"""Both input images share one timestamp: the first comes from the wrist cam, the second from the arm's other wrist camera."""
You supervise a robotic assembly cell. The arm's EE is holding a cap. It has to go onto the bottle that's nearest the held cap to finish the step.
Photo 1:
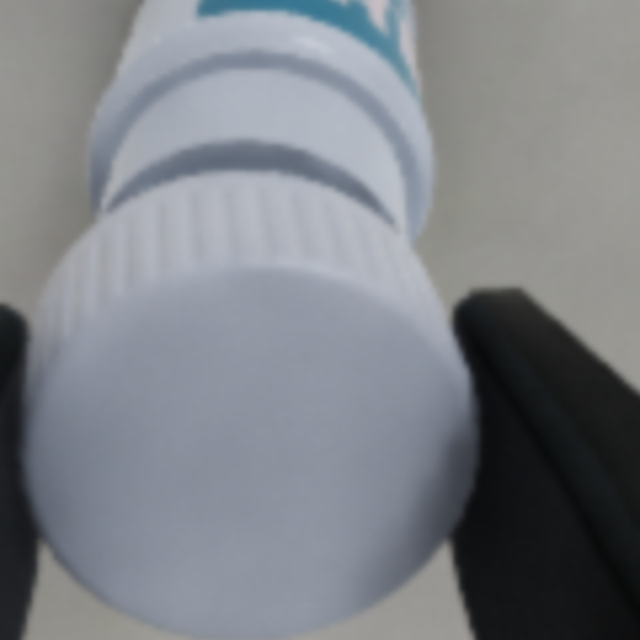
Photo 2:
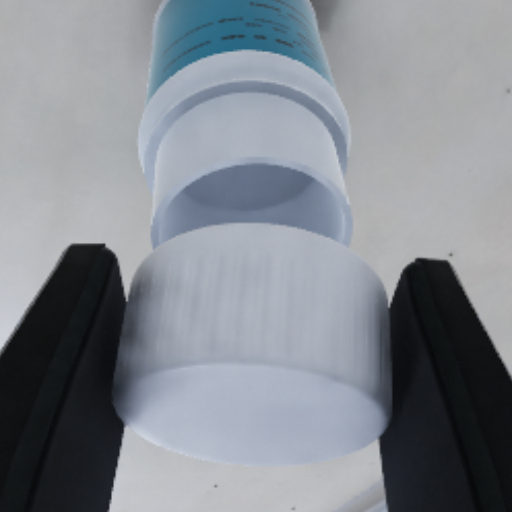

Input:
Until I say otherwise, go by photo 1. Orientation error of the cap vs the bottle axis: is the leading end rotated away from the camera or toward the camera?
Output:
away

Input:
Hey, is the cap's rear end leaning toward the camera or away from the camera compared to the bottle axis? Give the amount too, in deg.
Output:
toward, 7 degrees

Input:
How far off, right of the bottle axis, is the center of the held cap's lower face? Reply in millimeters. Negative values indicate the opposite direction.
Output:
0
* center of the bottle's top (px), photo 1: (247, 286)
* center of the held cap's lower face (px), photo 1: (237, 359)
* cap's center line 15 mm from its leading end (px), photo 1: (249, 448)
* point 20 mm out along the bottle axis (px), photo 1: (232, 412)
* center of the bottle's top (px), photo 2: (252, 237)
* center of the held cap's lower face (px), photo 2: (258, 303)
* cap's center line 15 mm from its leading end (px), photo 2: (251, 402)
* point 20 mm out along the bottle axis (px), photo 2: (262, 344)
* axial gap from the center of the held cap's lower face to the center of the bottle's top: 13 mm
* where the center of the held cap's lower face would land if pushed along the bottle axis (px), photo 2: (252, 238)
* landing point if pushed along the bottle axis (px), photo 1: (246, 283)
